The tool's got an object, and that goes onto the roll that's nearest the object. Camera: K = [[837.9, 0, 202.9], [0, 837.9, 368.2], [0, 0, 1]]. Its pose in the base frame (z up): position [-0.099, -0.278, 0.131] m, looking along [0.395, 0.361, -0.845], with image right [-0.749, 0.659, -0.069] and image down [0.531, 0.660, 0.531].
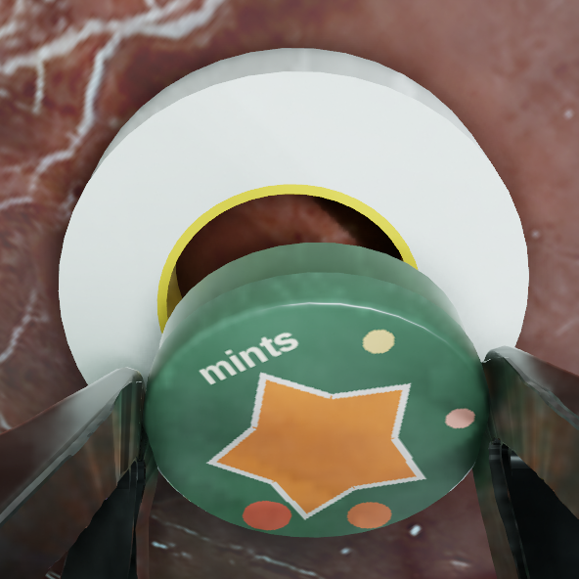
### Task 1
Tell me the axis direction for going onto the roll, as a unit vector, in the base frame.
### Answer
[0.00, 0.00, -1.00]
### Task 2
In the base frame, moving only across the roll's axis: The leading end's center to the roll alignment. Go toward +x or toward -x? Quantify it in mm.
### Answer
-x, 1.0 mm
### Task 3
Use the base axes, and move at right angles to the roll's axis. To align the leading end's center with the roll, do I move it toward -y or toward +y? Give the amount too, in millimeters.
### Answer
-y, 6.4 mm
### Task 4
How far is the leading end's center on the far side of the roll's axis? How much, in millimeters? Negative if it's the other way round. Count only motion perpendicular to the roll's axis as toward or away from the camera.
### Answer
5.8
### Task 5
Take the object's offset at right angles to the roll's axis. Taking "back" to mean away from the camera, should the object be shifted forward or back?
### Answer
forward
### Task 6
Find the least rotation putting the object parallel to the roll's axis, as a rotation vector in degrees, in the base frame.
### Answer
[8, -7, 0]
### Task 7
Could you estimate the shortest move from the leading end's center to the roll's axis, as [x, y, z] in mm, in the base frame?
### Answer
[-1.0, -6.4, 0.0]
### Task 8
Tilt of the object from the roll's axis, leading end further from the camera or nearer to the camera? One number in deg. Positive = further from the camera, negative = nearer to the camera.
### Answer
-11
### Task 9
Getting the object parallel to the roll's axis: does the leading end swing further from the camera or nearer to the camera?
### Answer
further
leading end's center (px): (309, 365)
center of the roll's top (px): (288, 310)
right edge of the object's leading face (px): (465, 357)
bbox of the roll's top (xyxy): [59, 70, 527, 489]
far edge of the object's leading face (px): (314, 464)
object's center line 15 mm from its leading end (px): (313, 438)
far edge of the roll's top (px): (298, 490)
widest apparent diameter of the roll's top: 471 px
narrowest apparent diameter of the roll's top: 417 px
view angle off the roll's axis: 28°
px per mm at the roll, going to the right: 6.5
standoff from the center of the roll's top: 6.9 mm
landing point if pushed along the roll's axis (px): (308, 342)
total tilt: 11°
